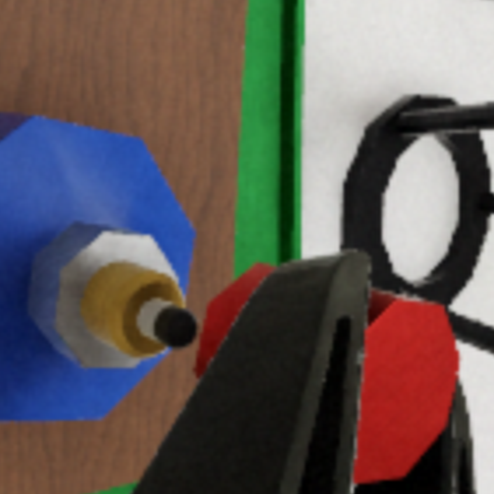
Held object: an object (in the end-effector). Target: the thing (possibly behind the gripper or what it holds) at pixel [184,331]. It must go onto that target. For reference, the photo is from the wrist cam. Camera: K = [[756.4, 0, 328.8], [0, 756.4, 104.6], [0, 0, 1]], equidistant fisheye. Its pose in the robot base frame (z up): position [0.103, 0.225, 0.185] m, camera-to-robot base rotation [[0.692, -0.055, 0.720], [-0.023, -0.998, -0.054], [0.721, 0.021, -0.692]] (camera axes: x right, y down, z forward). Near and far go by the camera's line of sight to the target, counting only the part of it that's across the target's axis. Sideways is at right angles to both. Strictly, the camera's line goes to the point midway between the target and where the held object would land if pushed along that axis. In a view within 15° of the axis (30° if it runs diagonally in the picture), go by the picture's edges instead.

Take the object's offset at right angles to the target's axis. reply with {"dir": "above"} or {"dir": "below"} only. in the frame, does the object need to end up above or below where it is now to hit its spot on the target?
{"dir": "below"}
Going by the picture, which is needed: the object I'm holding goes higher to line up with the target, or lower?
lower
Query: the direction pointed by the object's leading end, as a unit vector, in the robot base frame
[0.03, -0.01, -1.00]
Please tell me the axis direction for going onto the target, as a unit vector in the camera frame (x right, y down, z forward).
[-0.72, -0.02, 0.69]
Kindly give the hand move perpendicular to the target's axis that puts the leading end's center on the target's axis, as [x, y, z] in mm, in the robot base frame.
[-2.9, -1.4, 0.0]
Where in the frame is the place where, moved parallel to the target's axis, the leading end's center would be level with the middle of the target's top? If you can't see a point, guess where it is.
(198, 318)
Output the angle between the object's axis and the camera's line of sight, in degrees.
43
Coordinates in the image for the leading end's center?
(263, 343)
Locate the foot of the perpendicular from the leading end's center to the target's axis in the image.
(249, 357)
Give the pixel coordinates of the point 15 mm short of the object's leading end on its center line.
(333, 370)
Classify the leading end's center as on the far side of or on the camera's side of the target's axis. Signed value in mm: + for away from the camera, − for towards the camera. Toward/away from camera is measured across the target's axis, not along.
2
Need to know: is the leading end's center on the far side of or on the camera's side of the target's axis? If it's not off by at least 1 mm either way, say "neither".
Far side
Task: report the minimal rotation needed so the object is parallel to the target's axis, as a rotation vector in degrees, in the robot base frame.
[0, 2, 0]
